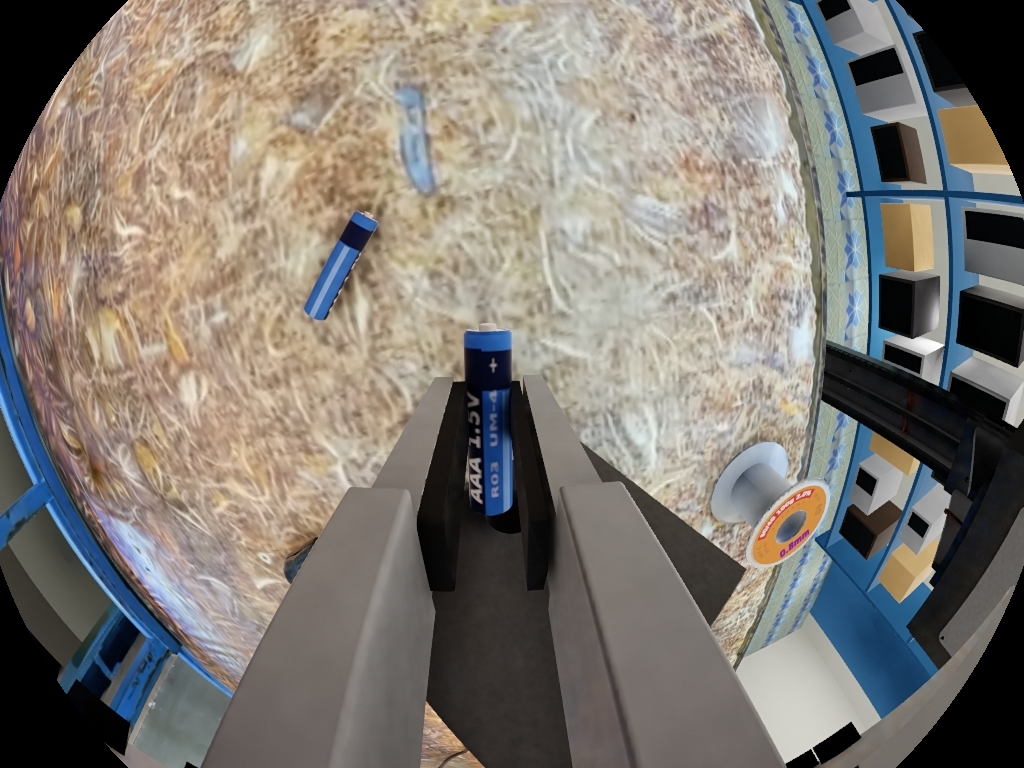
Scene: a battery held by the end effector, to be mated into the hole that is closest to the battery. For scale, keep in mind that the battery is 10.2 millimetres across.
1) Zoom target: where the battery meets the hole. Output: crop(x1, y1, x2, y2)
crop(350, 330, 610, 590)
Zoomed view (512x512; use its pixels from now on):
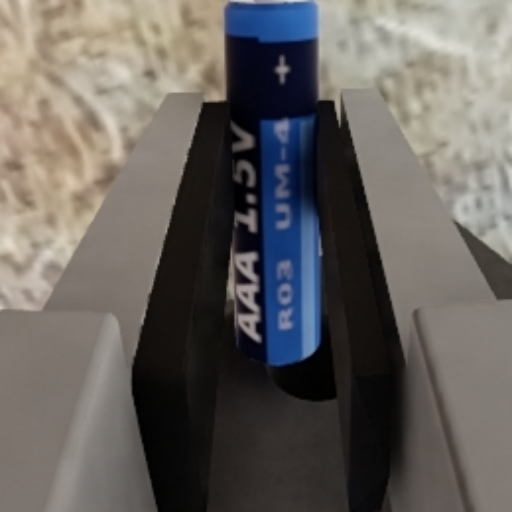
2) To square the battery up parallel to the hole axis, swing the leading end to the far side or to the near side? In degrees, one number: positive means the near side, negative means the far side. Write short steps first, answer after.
If it were straight, the battery would be seen about 32° from end-on
It's seen about 58° from end-on
Its rear end leans 58 - 32 = 26° to the far side, so its leading end points to the near side
=> -26
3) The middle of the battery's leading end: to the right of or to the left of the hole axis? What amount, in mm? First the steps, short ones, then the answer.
Leading end at [278, 346], hole at [316, 355]
Gap along the axis ≈ 2.3 mm
Pushed straight in, it lands at [278, 356]
Its miss has a component of 38.1 px left
Scale that way ≈ 8.01 px/mm
Offset = 38.1 / 8.01 = 4.8 mm
=> left, 4.8 mm
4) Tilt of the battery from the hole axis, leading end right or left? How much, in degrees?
right, 2°
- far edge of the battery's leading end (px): [280, 326]
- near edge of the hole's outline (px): [316, 401]
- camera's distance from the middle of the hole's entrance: 9.4 cm
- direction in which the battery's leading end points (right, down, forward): [0.00, 0.97, 0.23]
